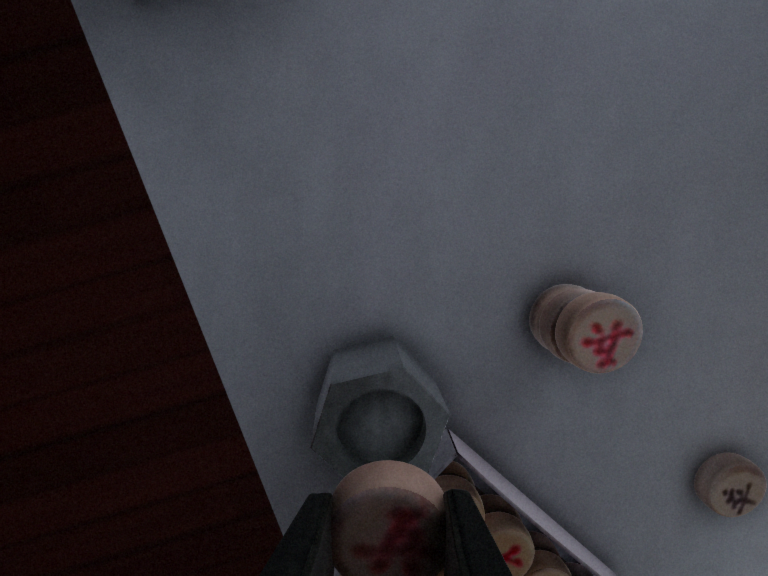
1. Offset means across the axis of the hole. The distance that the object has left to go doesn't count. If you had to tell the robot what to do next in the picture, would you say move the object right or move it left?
I'd say move it right.
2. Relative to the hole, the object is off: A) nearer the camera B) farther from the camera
A
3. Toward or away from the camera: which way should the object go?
Away from the camera
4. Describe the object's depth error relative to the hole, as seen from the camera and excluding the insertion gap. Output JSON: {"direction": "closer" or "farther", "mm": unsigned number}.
{"direction": "closer", "mm": 6.3}
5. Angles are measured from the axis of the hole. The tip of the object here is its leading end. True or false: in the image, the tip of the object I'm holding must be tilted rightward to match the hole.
False
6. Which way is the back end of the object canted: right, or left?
It's canted left.
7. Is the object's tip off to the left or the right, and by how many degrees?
The right, 6°
